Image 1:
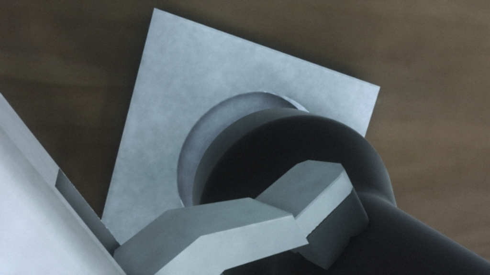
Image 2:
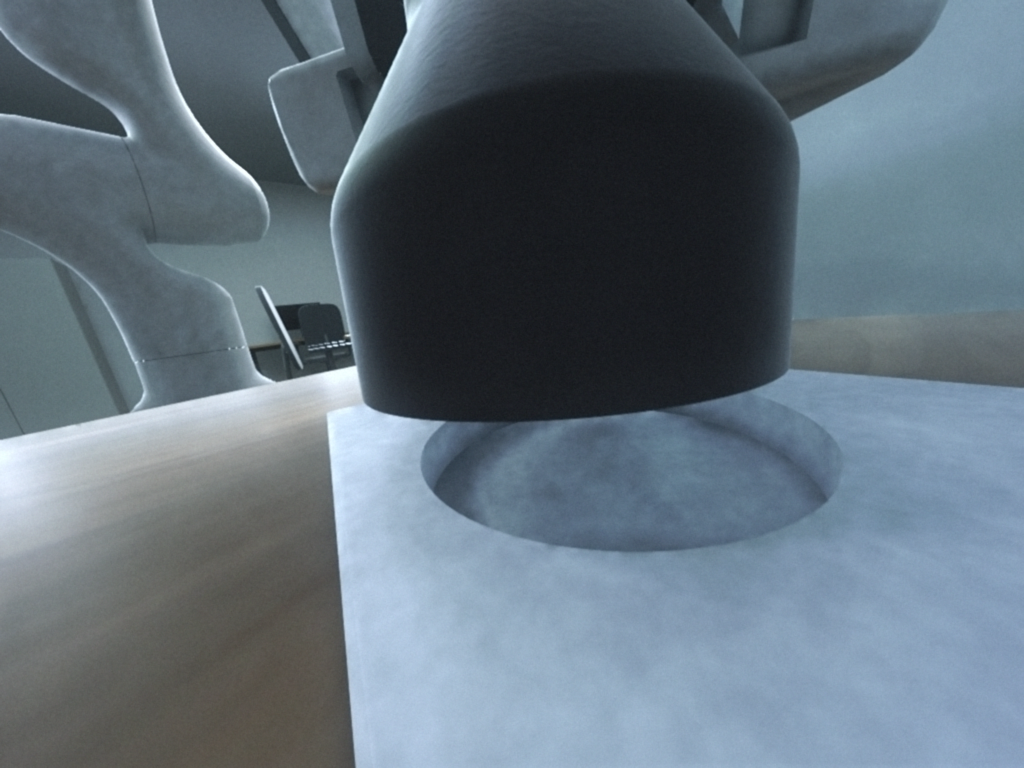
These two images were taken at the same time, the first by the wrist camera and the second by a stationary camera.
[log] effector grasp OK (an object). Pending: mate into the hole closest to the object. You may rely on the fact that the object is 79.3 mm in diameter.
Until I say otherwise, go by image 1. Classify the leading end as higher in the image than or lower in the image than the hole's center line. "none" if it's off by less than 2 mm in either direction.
lower
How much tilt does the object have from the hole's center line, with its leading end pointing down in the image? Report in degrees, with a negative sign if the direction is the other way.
-1
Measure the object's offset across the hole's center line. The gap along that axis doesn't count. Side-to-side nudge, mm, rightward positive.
-5.2 mm
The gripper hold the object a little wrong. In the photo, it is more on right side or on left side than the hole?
Right side
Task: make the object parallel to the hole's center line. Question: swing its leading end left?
yes
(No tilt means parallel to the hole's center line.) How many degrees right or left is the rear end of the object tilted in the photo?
4° left.
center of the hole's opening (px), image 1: (257, 172)
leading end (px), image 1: (277, 192)
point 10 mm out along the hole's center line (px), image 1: (264, 177)
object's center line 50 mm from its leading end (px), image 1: (325, 244)
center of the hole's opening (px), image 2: (596, 421)
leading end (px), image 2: (555, 367)
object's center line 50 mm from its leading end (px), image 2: (535, 116)
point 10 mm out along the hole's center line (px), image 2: (593, 379)
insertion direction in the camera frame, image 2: [0.13, 0.96, 0.24]
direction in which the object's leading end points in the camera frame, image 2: [0.10, 0.98, 0.18]
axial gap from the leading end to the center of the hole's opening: 13.7 mm
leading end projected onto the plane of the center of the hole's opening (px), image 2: (560, 424)
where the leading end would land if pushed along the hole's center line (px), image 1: (267, 183)
